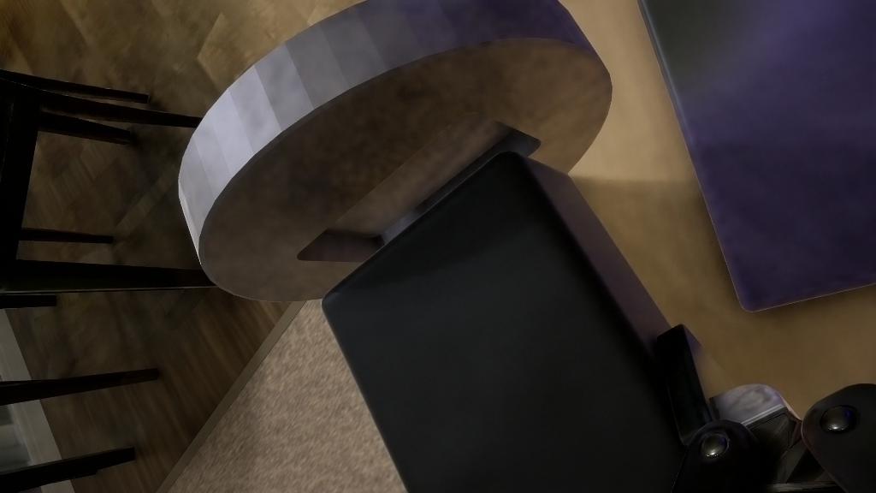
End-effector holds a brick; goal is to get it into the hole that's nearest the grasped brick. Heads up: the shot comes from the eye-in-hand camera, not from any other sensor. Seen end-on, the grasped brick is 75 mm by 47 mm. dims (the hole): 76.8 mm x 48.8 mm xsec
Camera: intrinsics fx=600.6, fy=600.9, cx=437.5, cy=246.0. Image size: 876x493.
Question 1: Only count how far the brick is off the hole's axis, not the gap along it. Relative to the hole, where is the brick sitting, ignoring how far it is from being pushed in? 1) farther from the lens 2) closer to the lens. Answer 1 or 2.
2
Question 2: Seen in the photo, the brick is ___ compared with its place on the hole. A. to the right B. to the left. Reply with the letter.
A
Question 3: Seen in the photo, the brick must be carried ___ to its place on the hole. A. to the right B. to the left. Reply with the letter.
B
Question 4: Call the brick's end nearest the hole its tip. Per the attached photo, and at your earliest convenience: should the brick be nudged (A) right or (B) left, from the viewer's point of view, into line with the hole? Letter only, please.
B
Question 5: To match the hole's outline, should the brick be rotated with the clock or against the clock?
against
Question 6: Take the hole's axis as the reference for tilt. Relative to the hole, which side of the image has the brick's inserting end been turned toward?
Left
